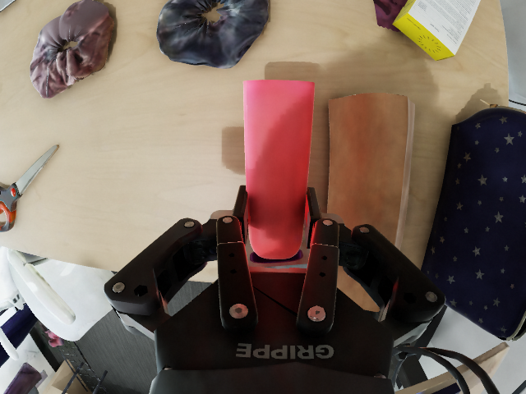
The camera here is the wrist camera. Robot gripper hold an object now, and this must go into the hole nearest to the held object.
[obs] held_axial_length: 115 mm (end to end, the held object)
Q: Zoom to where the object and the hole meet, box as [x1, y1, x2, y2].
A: [110, 20, 400, 310]
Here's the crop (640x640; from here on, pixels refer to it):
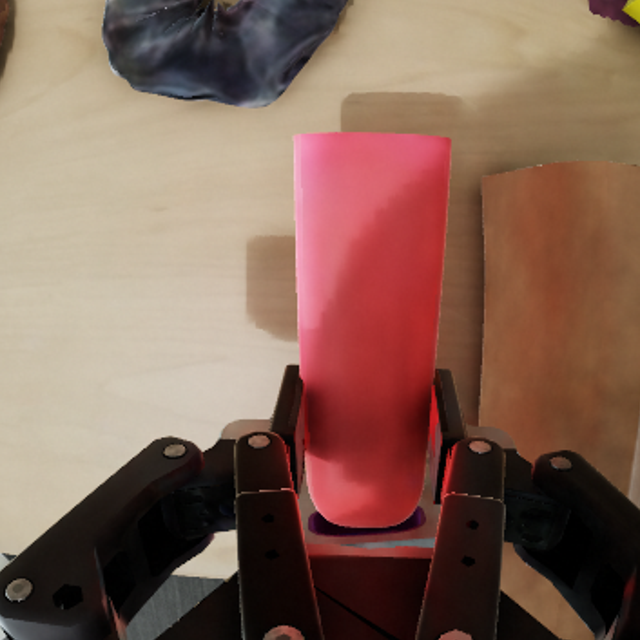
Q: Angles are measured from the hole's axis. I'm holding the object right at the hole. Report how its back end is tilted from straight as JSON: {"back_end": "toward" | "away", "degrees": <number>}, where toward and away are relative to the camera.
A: {"back_end": "toward", "degrees": 3}
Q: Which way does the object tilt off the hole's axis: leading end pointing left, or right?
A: Left
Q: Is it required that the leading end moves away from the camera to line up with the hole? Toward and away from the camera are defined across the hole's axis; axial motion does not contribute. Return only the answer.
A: Yes
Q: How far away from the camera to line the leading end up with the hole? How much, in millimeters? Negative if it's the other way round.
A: 6.5
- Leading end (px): (365, 519)
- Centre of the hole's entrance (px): (366, 519)
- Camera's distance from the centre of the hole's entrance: 19.0 cm
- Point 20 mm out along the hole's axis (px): (363, 465)
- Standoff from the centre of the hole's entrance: 3.6 mm
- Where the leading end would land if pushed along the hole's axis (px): (366, 529)
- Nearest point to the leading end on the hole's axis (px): (366, 509)
